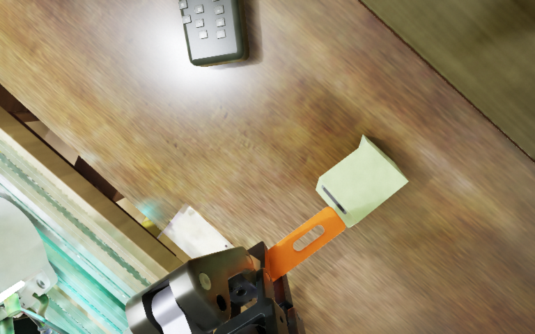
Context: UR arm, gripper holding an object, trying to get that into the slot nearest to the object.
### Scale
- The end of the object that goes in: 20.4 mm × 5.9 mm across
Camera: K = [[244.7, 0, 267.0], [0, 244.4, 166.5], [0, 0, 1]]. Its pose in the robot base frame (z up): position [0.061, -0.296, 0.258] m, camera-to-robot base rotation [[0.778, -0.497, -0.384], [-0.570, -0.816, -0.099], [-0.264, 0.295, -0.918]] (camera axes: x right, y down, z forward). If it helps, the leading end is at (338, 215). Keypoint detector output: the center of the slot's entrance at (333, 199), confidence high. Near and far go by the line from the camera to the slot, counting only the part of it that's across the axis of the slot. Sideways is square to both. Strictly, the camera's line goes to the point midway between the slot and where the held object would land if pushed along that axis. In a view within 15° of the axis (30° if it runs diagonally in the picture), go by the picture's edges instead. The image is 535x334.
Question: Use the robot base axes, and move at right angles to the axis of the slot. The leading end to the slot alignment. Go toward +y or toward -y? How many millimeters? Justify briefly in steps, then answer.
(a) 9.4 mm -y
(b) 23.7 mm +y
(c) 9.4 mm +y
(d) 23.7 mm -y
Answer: Move toward the bottom of the picture ≈ -11.2 mm, along [0.20, -0.92, 0.33]
Move further from the camera ≈ 2.2 mm, along [-0.47, -0.39, -0.79]
y: -11.2 × -0.92 + 2.2 × -0.39 = 9.4 mm
=> c
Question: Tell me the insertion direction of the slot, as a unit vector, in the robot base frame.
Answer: [0.86, 0.00, -0.51]
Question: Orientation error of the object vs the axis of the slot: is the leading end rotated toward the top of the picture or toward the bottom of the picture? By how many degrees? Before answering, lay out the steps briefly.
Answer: Leading end at (338, 215)
50 mm back along its center line: (283, 257)
If it were straight, that would be at (283, 258)
The difference has a component of 1.5 px toward the top of the picture
At about 1.49 px/mm, that's 1.5 / 1.49 = 1.0 mm
Its tail end leans asin(1.0 / 50) = 1° that way, so its leading end points toward the bottom of the picture
=> 1° down
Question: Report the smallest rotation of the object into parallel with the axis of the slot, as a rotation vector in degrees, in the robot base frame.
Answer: [0, 4, 0]
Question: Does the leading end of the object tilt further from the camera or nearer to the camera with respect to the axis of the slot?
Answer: Nearer
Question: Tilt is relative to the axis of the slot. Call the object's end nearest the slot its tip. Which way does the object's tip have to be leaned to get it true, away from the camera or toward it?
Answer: Away
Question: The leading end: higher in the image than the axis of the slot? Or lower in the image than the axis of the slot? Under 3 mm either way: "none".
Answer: Lower
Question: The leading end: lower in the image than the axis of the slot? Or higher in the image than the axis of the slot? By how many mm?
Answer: 11.2 mm lower
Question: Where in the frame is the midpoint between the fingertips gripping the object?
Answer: (262, 263)
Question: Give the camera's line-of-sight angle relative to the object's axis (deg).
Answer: 80
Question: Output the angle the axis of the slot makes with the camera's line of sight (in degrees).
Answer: 75
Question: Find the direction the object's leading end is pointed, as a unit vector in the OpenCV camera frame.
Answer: [0.81, -0.58, 0.06]
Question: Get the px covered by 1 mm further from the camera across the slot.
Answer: 0.4
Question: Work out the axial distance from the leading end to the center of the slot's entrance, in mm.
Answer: 5.6
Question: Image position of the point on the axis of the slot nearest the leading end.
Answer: (327, 204)
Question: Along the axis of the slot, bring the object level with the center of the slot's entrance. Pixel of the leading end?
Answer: (344, 211)
